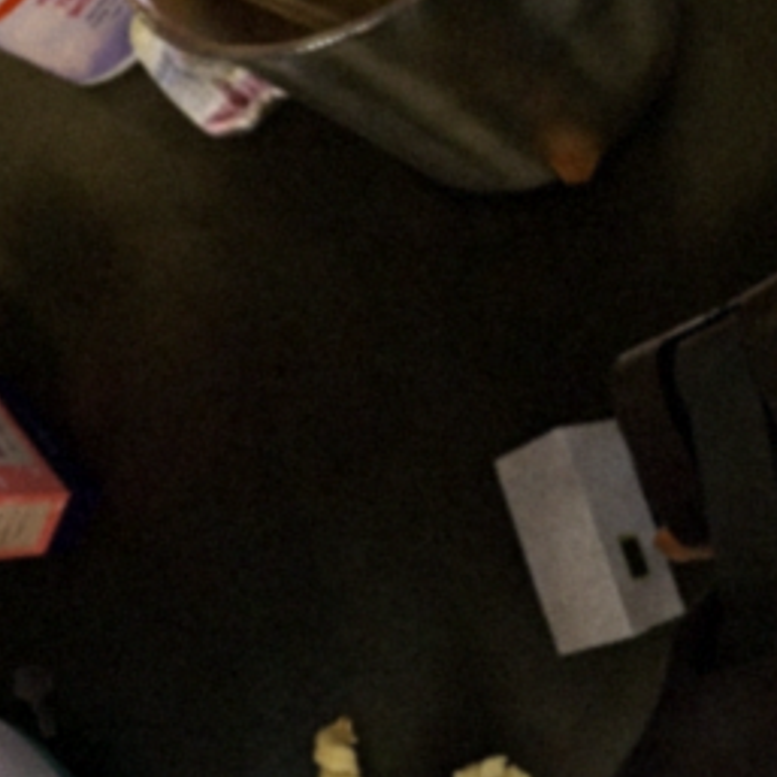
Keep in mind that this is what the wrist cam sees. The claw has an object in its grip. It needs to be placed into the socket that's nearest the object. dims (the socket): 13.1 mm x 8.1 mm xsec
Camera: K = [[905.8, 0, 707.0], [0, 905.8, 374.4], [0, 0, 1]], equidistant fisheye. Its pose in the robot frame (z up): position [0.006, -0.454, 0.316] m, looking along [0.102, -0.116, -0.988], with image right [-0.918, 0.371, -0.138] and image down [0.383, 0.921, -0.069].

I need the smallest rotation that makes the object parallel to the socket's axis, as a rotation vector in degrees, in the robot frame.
[2, -11, 3]
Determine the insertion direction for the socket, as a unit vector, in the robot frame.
[0.89, 0.00, -0.46]
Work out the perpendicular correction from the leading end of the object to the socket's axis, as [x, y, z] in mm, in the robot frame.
[0.1, 0.4, 0.2]
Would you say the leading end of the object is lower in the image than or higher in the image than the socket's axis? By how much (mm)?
Higher, 0.4 mm
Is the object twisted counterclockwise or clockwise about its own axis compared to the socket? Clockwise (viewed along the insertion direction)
Counterclockwise
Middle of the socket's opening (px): (634, 556)
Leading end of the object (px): (663, 544)
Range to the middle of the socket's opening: 27.6 cm
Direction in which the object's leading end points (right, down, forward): [-0.66, 0.28, 0.70]
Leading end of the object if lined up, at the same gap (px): (663, 546)
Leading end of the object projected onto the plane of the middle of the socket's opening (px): (634, 555)
